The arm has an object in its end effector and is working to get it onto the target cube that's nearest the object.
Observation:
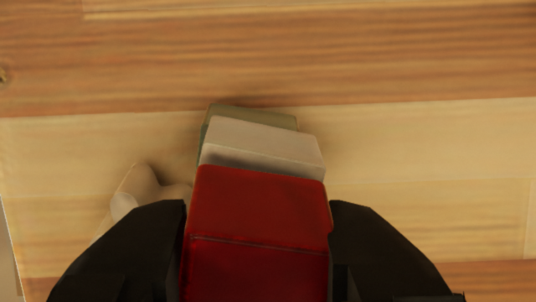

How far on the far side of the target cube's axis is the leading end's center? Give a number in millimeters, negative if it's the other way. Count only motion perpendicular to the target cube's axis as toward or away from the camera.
1.9
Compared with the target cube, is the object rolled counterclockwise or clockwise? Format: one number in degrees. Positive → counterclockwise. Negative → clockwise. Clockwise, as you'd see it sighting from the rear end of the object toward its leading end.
3
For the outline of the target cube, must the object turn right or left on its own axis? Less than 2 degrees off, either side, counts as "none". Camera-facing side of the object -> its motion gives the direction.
right
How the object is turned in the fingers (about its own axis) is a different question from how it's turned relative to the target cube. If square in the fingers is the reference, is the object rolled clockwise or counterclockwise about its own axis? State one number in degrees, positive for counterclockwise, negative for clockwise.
-10
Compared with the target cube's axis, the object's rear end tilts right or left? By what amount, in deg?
0 degrees
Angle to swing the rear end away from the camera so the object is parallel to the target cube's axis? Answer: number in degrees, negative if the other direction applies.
-8
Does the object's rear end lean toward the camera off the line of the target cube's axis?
no
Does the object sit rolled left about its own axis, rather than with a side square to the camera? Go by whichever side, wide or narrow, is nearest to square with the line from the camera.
no
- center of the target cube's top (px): x=252, y=211
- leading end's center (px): x=251, y=225
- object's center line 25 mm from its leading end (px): x=250, y=293
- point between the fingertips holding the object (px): x=255, y=241
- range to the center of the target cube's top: 14.6 cm
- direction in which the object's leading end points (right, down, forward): [-0.01, -0.43, 0.90]
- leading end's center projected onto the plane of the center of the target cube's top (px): x=252, y=218
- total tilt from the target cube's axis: 8 degrees
